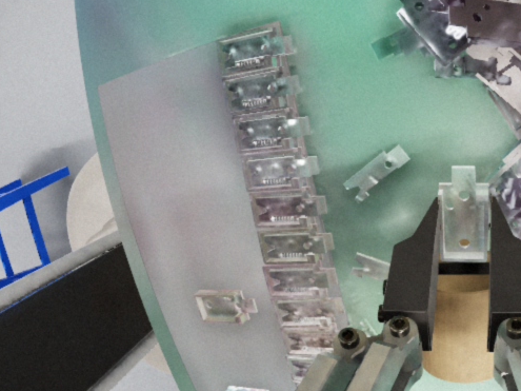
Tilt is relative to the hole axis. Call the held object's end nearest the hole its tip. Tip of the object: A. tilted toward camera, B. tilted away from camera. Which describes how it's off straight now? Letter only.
B
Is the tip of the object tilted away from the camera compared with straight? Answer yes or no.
yes
